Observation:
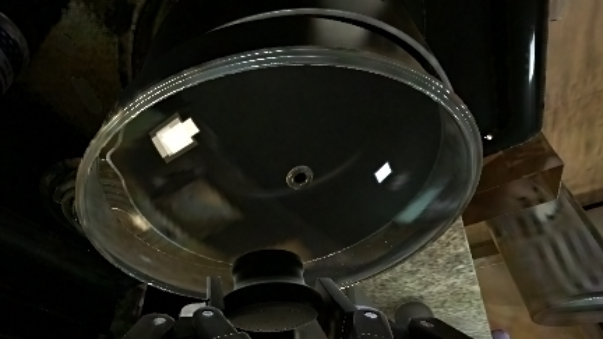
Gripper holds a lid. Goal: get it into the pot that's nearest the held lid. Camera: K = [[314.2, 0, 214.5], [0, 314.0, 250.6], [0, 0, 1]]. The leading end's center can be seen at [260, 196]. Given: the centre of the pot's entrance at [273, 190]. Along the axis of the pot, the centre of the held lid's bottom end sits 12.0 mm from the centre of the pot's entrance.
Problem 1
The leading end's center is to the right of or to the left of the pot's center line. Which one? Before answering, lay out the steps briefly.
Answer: Leading end at [260, 196], pot at [273, 190]
Gap along the axis ≈ 12.0 mm
Pushed straight in, it lands at [259, 182]
Its miss has a component of 13.1 px left
Scale that way ≈ 1.54 px/mm
Offset = 13.1 / 1.54 = 8.5 mm
Final answer: Left
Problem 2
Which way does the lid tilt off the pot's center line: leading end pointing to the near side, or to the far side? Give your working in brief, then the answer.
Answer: Leading end at [260, 196]
50 mm back along its center line: [266, 266]
If it were straight, that would be at [261, 265]
The difference has a component of 1.7 px to the far side
At about 0.92 px/mm, that's 1.7 / 0.92 = 1.8 mm
Its tail end leans asin(1.8 / 50) = 2° that way, so its leading end points to the near side
Final answer: Near side
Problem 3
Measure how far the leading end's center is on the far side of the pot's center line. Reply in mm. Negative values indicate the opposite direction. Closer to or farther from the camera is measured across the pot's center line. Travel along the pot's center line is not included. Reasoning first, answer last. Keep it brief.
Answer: Leading end at [260, 196], pot at [273, 190]
Gap along the axis ≈ 12.0 mm
Pushed straight in, it lands at [259, 182]
Its miss has a component of 8.4 px to the near side
Scale that way ≈ 1.08 px/mm
Offset = 8.4 / 1.08 = 7.8 mm
Final answer: -7.8
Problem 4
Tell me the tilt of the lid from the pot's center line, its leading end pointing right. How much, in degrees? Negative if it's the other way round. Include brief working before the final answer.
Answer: Leading end at [260, 196]
50 mm back along its center line: [266, 266]
If it were straight, that would be at [261, 265]
The difference has a component of 5.6 px right
At about 1.85 px/mm, that's 5.6 / 1.85 = 3.0 mm
Its tail end leans asin(3.0 / 50) = 3° that way, so its leading end points left
Final answer: -3
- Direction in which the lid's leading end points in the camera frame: [0.00, -0.86, 0.51]
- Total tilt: 4°
